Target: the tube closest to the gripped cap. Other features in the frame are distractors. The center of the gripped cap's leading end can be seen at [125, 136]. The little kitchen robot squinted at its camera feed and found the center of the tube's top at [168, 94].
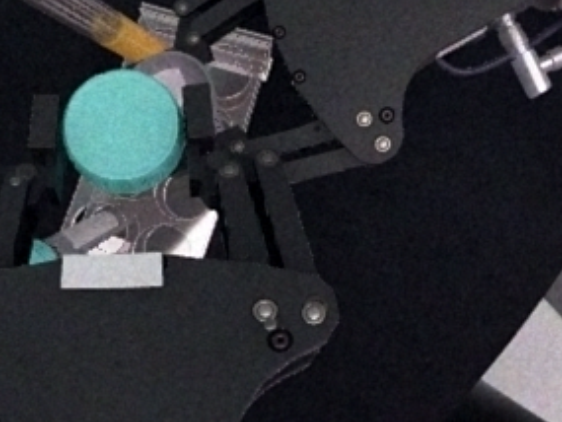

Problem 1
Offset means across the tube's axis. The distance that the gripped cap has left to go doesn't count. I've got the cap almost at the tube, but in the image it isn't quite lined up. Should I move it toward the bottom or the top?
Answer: top
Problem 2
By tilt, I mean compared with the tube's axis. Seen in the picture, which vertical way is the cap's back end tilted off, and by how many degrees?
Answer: Up, 6°
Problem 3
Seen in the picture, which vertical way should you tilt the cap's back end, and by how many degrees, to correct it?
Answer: Down, 6°
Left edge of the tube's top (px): [122, 96]
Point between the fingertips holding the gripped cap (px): [123, 96]
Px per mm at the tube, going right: 3.3
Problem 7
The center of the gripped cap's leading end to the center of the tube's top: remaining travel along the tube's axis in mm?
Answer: Can't tell exactly when looking along the axis: roughly 0 to 13 mm. A look from the side would help.
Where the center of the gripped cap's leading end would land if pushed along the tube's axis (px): [129, 139]
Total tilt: 9°
